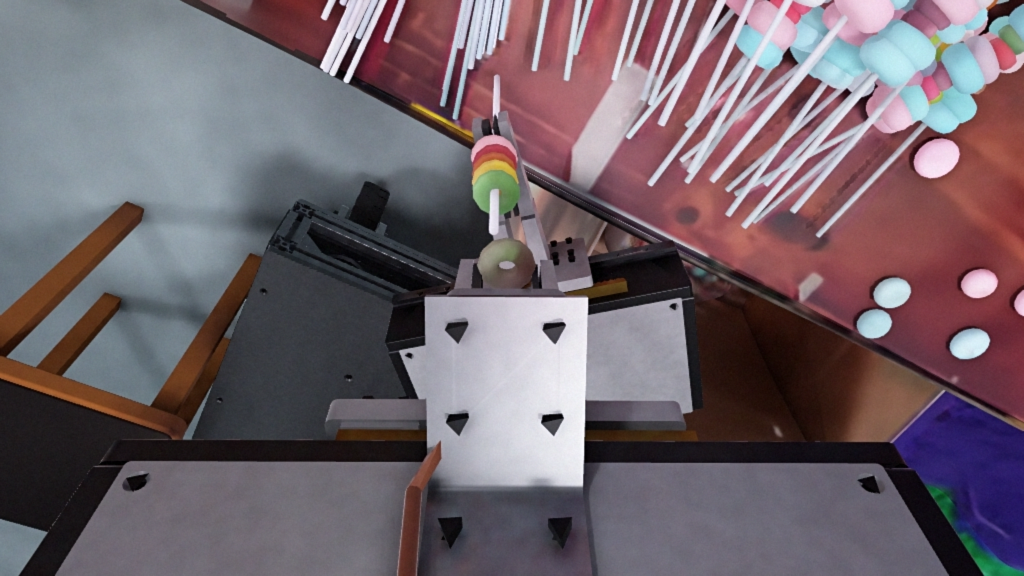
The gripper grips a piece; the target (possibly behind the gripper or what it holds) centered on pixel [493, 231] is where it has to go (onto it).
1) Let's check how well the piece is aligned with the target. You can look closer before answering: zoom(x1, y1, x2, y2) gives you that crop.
zoom(450, 200, 550, 300)
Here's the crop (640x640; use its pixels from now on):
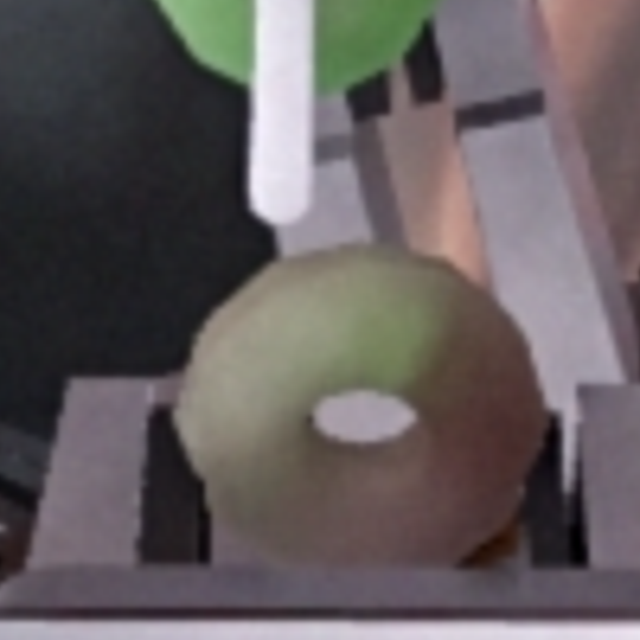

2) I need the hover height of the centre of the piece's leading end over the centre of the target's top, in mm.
17.3

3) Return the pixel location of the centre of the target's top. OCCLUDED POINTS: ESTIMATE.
x=279, y=200

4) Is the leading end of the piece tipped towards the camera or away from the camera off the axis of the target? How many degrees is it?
0°

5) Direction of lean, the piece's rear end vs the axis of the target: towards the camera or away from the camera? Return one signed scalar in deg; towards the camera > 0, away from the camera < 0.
0

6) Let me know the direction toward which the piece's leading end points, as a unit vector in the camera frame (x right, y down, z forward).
[0.00, -0.56, 0.83]

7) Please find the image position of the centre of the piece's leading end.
x=362, y=376

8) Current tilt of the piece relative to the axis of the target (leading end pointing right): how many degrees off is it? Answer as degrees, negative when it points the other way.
0

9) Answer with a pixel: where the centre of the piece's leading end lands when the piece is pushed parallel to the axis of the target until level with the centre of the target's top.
x=365, y=207
